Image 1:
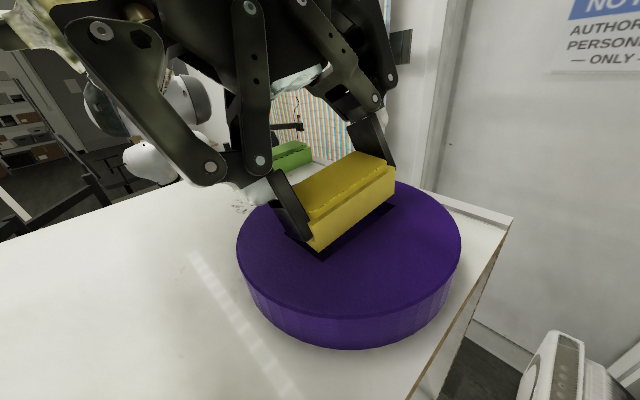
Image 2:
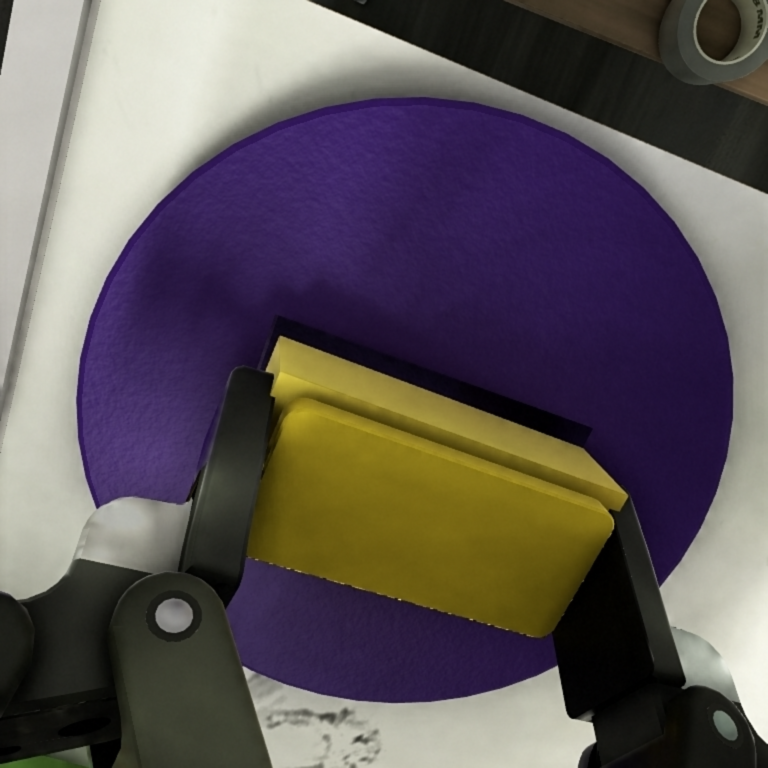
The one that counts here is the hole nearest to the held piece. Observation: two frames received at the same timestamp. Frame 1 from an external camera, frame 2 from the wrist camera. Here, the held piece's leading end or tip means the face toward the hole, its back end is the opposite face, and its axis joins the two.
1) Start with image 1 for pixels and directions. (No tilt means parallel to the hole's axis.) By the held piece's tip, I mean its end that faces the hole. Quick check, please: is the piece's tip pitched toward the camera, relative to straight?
No
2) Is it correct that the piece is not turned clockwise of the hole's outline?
No
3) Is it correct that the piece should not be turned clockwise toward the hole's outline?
Yes
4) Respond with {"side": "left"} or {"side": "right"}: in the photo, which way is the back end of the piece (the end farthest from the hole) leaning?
{"side": "left"}
